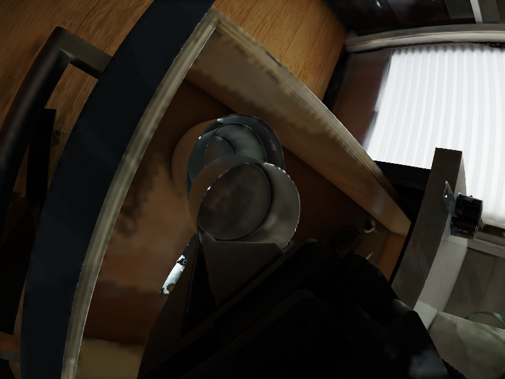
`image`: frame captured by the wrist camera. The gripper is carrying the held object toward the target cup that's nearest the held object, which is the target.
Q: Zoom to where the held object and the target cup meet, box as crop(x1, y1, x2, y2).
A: crop(20, 20, 300, 300)
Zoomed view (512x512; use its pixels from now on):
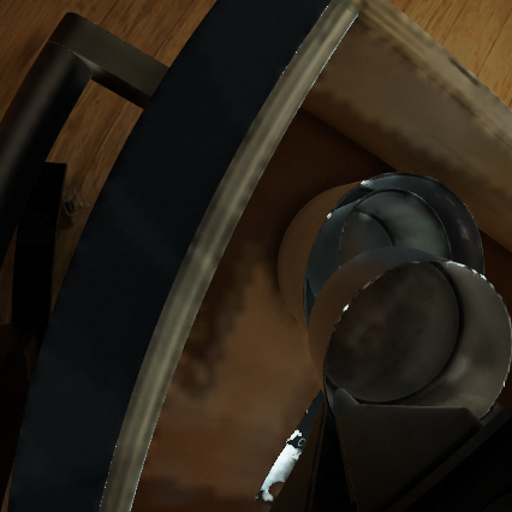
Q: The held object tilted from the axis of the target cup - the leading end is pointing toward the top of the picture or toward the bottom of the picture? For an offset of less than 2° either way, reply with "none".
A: Up
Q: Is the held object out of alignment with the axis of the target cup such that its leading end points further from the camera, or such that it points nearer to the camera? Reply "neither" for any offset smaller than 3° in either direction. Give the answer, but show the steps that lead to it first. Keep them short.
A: Leading end at [390, 329]
30 mm back along its center line: [428, 364]
If it were straight, that would be at [449, 354]
The difference has a component of 15.4 px nearer to the camera
At about 2.88 px/mm, that's 15.4 / 2.88 = 5.3 mm
Its tail end leans asin(5.3 / 30) = 10° that way, so its leading end points further from the camera
Final answer: Further
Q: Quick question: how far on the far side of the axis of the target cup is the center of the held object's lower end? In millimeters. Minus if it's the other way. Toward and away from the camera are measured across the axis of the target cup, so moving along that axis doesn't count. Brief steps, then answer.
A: Leading end at [390, 329], target cup at [401, 279]
Gap along the axis ≈ 30.9 mm
Pushed straight in, it lands at [347, 310]
Its miss has a component of 42.3 px nearer to the camera
Scale that way ≈ 2.24 px/mm
Offset = 42.3 / 2.24 = 18.9 mm
Final answer: -18.9
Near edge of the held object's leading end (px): [313, 304]
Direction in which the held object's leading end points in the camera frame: [-0.39, -0.26, 0.88]
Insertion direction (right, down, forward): [-0.58, -0.19, 0.79]
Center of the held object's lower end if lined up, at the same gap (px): [450, 292]
